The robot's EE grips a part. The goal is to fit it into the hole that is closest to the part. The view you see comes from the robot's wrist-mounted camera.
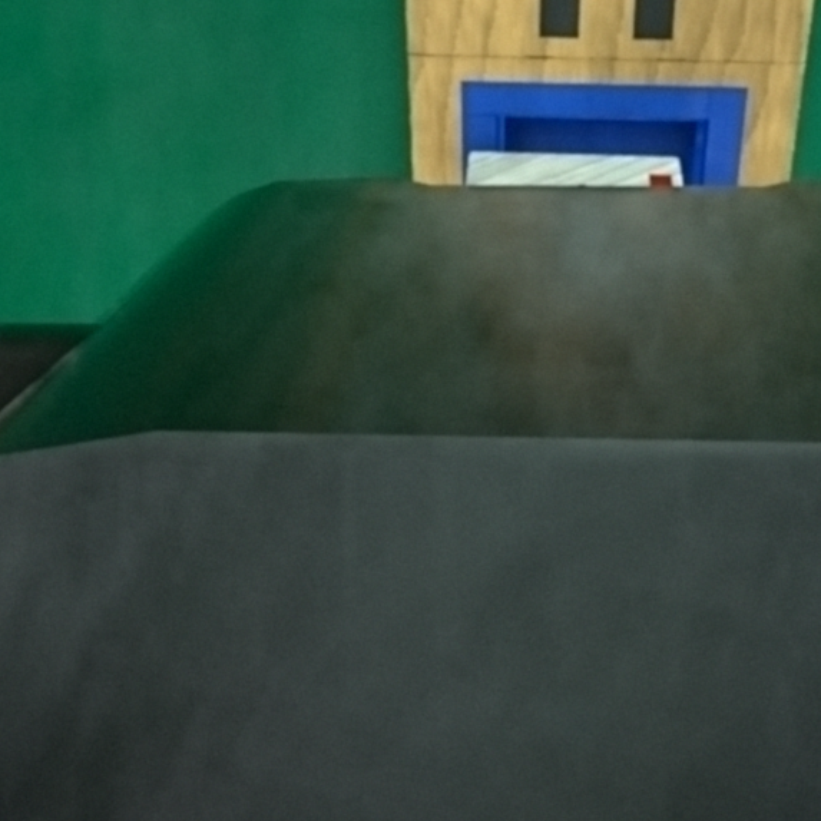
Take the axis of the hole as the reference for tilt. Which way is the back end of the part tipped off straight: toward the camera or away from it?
The back end is tipped away from the camera.

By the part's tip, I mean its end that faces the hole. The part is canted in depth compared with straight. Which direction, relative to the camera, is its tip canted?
Toward the camera

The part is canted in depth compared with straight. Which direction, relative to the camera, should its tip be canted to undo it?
Away from the camera

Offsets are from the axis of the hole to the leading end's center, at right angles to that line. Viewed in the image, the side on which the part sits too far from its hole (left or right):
Left

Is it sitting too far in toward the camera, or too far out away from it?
Too far in toward the camera

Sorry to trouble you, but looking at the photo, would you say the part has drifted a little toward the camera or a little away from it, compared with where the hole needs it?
toward
